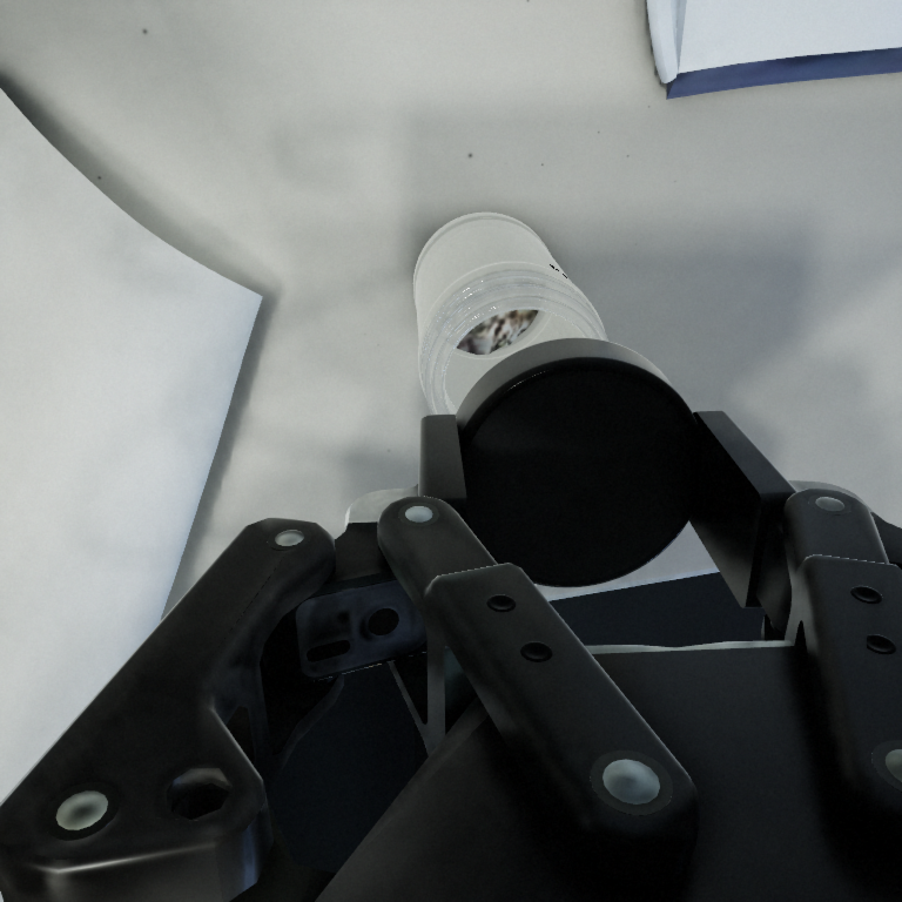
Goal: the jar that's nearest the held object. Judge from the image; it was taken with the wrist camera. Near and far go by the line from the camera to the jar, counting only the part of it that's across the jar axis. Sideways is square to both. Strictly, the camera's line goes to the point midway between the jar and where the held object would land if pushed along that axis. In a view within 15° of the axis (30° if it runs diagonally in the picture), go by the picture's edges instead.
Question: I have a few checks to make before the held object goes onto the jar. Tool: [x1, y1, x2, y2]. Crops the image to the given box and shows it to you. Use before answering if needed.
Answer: [390, 200, 760, 570]
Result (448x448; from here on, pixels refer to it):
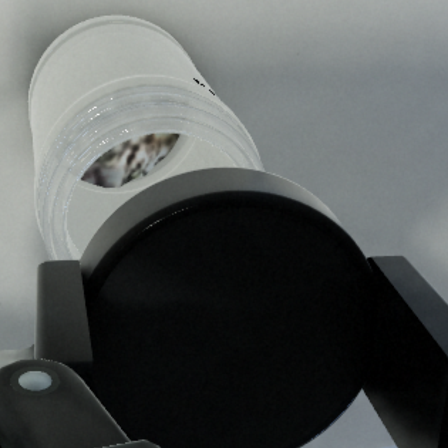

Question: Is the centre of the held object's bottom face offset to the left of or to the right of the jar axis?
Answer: Right

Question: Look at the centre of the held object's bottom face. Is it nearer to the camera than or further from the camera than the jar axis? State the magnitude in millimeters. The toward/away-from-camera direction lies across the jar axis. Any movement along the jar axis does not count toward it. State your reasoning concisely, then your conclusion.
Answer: Leading end at (214, 307), jar at (160, 226)
Gap along the axis ≈ 28.5 mm
Pushed straight on, it lands at (188, 245)
Its miss has a component of 27.3 px further from the camera
Scale that way ≈ 4.72 px/mm
Offset = 27.3 / 4.72 = 5.8 mm
Answer: 5.8 mm further

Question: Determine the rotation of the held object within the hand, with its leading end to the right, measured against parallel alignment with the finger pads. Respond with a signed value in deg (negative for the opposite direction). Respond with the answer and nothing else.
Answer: 0

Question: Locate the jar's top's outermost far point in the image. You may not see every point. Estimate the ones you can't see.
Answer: (198, 318)

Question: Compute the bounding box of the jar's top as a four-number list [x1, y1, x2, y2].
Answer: [49, 118, 270, 326]

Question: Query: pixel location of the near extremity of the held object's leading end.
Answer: (163, 178)

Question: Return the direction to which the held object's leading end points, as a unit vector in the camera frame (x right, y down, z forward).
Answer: [-0.05, -0.42, 0.91]

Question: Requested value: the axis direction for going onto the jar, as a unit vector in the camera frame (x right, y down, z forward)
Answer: [-0.06, -0.42, 0.90]

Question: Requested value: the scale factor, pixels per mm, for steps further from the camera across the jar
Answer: 4.8

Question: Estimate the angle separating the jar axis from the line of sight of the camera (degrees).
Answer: 22

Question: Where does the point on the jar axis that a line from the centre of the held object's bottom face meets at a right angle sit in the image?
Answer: (183, 286)

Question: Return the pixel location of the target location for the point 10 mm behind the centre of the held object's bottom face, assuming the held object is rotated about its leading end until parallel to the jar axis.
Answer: (226, 333)
